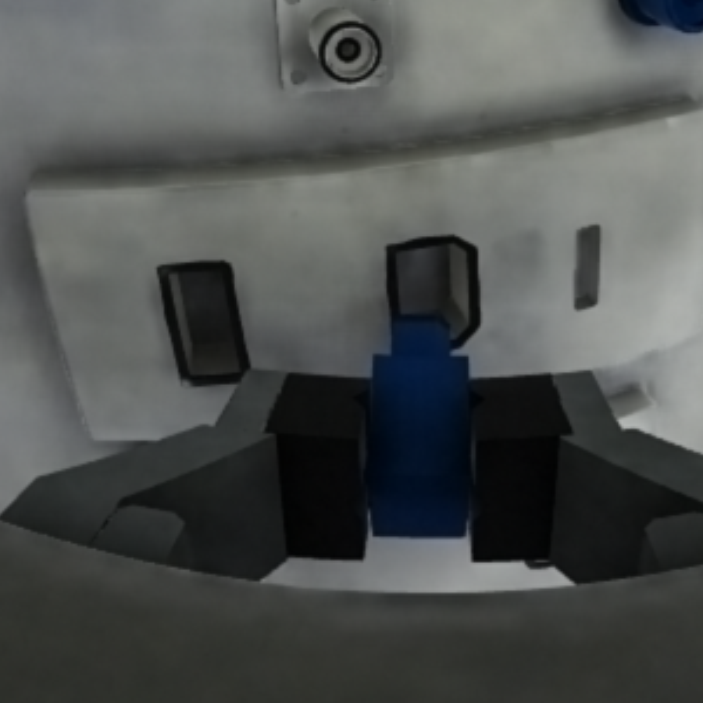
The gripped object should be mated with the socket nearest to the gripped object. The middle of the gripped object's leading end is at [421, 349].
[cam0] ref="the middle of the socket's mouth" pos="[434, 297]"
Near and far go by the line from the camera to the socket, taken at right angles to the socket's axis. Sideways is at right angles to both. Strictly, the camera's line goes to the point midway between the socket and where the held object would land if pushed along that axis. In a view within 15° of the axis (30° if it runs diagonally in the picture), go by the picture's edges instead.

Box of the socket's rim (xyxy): [395, 244, 470, 350]
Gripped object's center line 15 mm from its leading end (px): [420, 434]
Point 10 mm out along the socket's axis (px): [452, 329]
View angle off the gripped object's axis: 54 degrees
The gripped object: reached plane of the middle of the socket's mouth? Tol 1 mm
No
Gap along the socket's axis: 13 mm
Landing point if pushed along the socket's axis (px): [400, 305]
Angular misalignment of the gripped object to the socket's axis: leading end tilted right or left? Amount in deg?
21 degrees right
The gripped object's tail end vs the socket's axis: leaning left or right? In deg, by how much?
21 degrees left
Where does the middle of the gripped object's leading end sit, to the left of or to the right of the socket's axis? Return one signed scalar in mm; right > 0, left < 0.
-5
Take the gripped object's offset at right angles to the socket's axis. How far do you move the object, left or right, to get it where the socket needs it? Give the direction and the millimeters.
5 mm right
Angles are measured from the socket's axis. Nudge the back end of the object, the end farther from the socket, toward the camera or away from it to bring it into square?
Toward the camera
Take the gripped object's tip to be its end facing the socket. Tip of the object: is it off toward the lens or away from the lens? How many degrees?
Toward the lens, 12°
